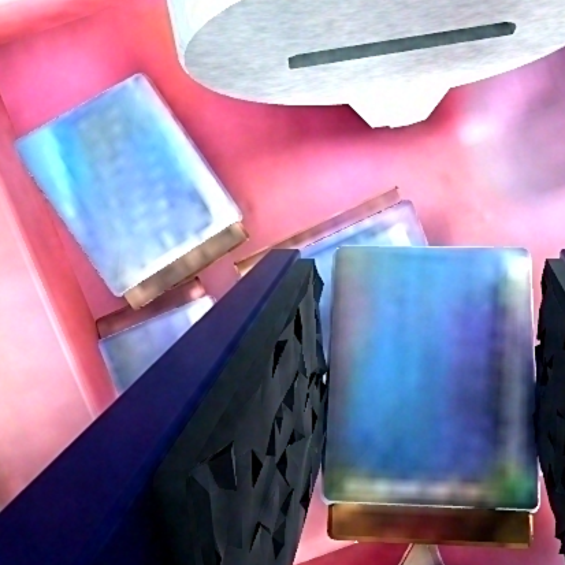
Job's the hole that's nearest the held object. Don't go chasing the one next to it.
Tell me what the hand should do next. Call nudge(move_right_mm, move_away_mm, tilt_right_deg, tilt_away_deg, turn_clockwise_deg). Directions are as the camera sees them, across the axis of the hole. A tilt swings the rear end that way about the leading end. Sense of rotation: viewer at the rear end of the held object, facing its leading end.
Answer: nudge(0.0, -3.3, 9, 21, -5)

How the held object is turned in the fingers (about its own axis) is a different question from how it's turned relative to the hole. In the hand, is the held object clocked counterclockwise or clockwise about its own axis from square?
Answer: Clockwise
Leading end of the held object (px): x=434, y=243
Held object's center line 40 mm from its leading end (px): x=433, y=540
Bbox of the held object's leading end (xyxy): [336, 236, 530, 252]
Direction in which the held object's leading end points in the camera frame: [0.00, -0.97, 0.23]
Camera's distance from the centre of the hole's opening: 10.2 cm
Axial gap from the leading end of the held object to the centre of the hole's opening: 26 mm
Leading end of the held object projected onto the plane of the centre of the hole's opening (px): x=403, y=52
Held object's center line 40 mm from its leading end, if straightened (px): x=479, y=518
